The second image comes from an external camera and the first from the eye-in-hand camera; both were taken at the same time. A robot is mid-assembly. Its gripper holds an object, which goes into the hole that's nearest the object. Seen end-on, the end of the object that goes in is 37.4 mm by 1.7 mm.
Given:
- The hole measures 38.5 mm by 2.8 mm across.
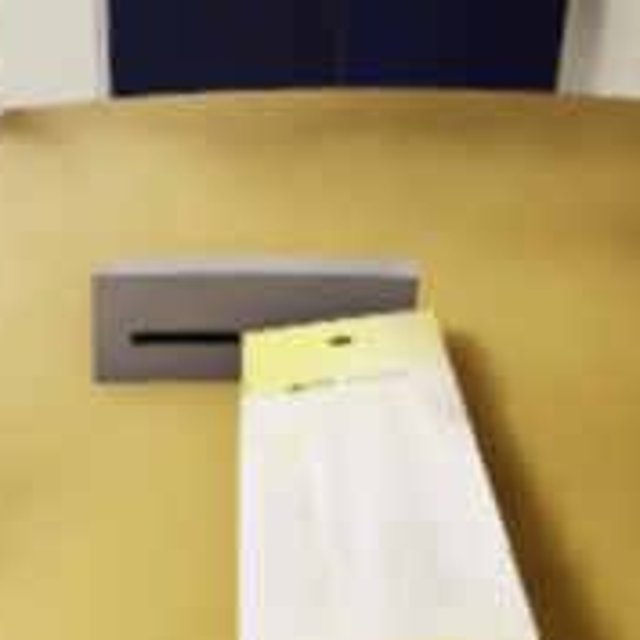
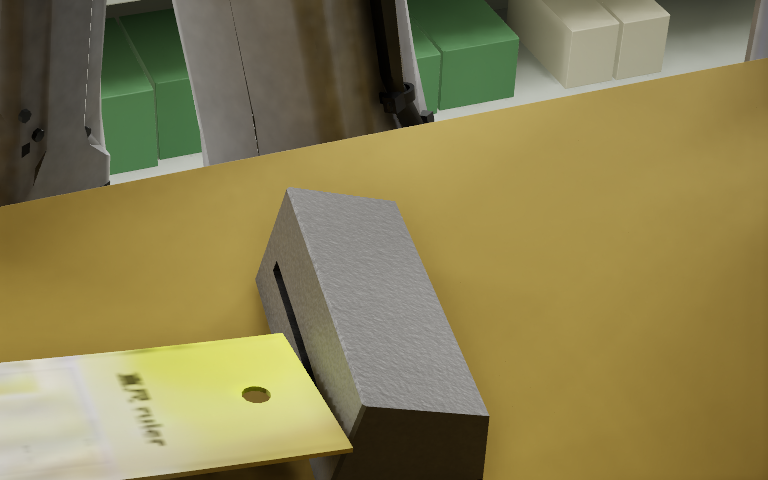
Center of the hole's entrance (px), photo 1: (225, 337)
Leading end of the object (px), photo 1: (338, 323)
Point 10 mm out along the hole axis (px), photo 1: (219, 348)
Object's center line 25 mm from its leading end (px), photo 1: (344, 367)
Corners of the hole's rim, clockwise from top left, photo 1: (130, 331), (322, 332), (321, 345), (130, 345)
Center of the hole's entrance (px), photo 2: (294, 326)
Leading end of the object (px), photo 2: (315, 389)
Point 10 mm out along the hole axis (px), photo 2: (244, 321)
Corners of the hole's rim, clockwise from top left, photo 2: (276, 259), (318, 388), (313, 400), (272, 270)
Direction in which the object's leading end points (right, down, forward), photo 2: [0.92, -0.06, 0.39]
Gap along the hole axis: 2.0 mm
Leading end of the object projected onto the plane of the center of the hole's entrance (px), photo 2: (326, 390)
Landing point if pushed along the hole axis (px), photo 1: (338, 321)
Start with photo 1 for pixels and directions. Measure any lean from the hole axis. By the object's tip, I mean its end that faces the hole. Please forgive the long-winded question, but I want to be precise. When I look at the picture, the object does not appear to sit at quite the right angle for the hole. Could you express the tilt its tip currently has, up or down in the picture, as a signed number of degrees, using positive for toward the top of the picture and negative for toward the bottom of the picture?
+8°
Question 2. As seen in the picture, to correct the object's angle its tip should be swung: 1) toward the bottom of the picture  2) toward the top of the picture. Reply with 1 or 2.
1
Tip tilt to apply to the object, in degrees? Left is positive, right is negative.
-5°
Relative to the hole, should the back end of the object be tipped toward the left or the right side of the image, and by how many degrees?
Toward the left side, 5 degrees
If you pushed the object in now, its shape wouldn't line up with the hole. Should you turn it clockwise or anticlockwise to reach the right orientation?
Turn it clockwise.
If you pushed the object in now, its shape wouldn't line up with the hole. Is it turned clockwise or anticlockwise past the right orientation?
It's turned anticlockwise past it.
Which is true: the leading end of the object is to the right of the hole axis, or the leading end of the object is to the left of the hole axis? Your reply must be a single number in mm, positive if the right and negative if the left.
22.6
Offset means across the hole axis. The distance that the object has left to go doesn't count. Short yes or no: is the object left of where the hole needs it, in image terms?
No
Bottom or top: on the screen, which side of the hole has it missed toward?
top
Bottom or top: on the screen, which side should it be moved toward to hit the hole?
bottom
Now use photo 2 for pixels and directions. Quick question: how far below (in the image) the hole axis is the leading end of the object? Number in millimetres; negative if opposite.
11.1
